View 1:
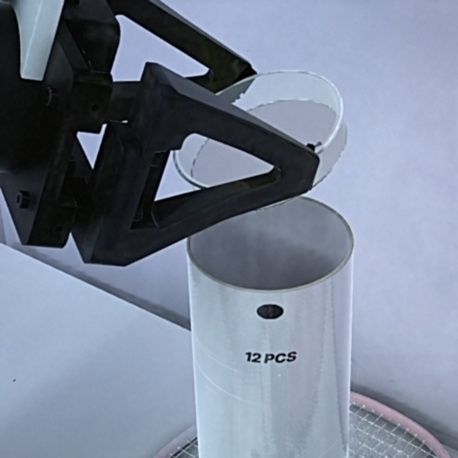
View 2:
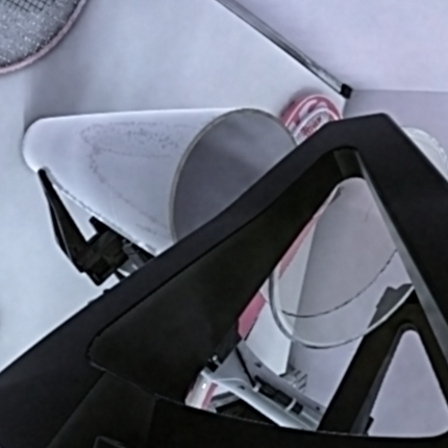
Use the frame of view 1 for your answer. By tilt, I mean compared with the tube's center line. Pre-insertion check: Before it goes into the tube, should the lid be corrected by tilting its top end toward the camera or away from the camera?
Its top end should be tilted 6° away from the camera.

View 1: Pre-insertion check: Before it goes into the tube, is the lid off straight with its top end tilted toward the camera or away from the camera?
Its top end is tilted 6° toward the camera.

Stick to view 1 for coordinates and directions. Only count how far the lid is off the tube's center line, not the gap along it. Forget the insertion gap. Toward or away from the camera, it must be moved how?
Away from the camera

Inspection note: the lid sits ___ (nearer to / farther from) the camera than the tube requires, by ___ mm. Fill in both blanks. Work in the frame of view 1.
Nearer to, 0.9 mm

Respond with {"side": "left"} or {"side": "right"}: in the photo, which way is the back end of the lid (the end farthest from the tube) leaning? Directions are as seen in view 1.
{"side": "left"}

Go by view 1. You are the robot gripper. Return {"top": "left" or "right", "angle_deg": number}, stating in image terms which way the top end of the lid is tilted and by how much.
{"top": "left", "angle_deg": 18}
